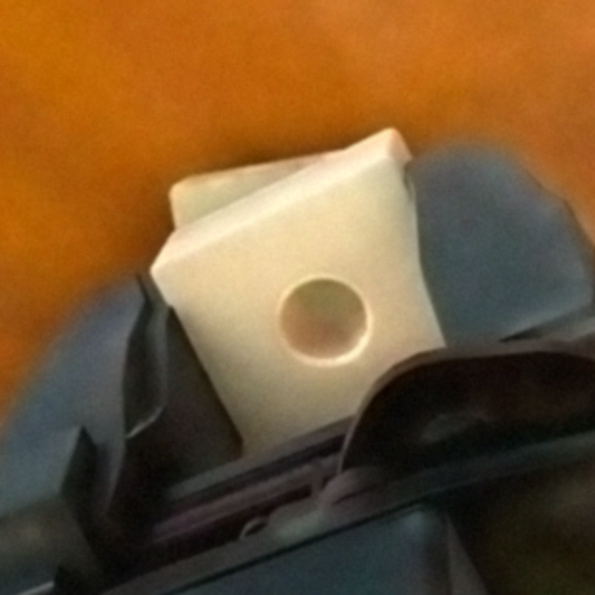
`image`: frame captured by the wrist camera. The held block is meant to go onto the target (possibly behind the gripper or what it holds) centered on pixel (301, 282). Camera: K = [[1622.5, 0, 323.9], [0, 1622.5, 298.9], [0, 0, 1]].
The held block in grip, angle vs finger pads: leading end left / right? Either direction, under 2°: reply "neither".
neither
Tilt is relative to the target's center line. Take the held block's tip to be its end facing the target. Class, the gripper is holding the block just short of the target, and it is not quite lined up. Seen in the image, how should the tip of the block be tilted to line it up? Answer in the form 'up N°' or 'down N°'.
down 10°
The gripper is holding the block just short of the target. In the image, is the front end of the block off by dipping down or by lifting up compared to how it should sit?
up
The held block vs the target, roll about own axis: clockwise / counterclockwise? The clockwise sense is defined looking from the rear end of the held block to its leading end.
counterclockwise
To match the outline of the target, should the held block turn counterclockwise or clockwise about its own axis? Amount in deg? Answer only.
clockwise, 17°
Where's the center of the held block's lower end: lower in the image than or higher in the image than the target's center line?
higher
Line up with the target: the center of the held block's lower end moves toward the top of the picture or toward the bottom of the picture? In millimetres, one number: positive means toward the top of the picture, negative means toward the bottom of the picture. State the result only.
-0.7
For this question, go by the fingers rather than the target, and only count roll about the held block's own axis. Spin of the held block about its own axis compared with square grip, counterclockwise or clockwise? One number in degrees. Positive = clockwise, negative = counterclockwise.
-3
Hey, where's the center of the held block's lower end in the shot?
[335, 284]
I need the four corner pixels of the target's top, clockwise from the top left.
[165, 185], [397, 145], [436, 378], [208, 416]
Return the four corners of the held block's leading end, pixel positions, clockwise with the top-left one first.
[167, 233], [395, 123], [501, 334], [278, 434]
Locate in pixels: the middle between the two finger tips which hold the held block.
[338, 309]
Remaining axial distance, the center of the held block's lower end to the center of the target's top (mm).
Can't tell exactly when looking along the axis: about 0 to 22 mm. A look from the side would settle it.
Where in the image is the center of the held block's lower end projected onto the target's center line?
[299, 289]
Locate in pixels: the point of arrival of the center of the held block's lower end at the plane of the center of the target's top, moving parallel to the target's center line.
[336, 277]
